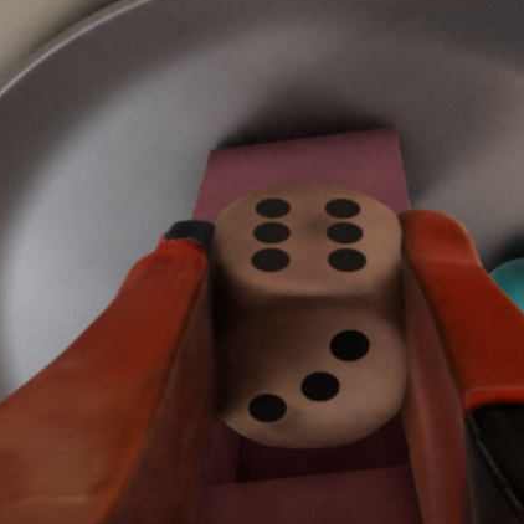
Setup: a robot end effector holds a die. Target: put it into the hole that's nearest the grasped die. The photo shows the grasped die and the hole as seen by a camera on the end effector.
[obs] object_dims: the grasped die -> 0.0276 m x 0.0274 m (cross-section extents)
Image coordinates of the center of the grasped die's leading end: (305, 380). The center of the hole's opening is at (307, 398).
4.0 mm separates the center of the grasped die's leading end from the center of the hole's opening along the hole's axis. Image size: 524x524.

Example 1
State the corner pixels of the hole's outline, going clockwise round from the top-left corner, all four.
(225, 344), (393, 325), (409, 465), (202, 486)

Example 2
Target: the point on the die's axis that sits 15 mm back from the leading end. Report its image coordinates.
(306, 306)

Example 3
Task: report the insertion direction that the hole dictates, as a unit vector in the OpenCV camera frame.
[0.14, 0.90, 0.42]

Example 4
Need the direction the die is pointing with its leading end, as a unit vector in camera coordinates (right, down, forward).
[-0.03, 0.89, 0.45]

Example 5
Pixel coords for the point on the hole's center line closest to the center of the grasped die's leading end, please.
(303, 379)

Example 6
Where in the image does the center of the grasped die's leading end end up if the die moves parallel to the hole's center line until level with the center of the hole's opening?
(309, 398)

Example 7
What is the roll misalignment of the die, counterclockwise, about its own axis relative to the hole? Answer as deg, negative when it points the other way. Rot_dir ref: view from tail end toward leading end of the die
1

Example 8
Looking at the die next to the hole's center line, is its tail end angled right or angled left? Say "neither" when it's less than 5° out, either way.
Right

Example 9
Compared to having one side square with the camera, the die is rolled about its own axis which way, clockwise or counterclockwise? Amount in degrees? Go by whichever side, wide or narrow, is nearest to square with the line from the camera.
1° counterclockwise

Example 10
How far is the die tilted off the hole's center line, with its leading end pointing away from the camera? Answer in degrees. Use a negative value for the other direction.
4

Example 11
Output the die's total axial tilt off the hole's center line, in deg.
10
